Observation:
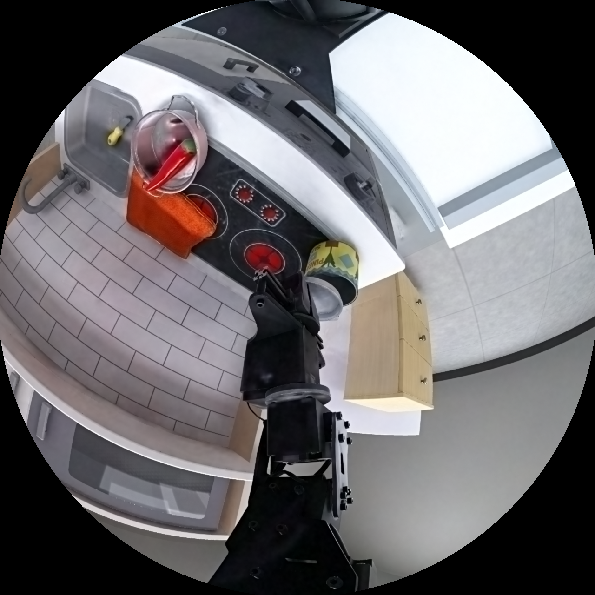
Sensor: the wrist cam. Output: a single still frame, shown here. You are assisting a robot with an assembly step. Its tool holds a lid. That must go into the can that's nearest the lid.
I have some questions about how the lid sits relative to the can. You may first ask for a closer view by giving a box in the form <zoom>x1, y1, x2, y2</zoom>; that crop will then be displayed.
<zoom>250, 210, 380, 340</zoom>
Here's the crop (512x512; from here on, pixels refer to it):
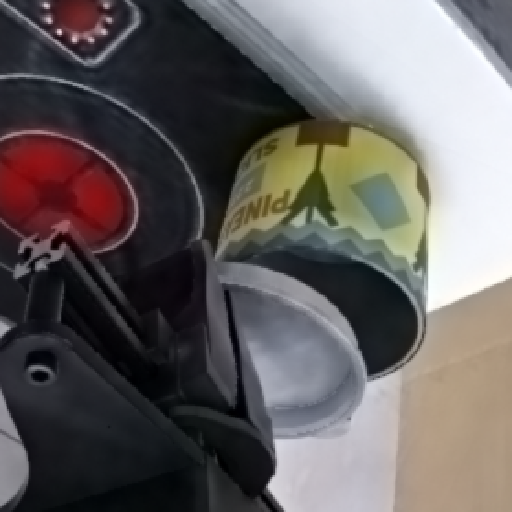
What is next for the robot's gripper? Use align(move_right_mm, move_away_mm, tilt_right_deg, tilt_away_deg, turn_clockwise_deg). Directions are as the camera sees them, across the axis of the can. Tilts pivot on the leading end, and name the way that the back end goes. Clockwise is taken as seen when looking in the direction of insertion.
align(16.4, 8.4, 3, 2, 0)
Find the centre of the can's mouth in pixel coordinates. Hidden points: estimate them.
(313, 322)
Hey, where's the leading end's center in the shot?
(248, 340)
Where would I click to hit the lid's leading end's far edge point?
(240, 400)
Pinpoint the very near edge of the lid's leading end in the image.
(258, 265)
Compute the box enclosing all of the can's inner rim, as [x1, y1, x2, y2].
[211, 250, 417, 381]
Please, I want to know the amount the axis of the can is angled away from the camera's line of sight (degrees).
53°
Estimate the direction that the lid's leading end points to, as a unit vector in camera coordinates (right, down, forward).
[0.27, -0.77, 0.58]
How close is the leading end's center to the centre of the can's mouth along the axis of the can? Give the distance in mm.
16 mm
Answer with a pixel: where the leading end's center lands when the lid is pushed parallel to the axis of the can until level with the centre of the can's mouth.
(258, 292)
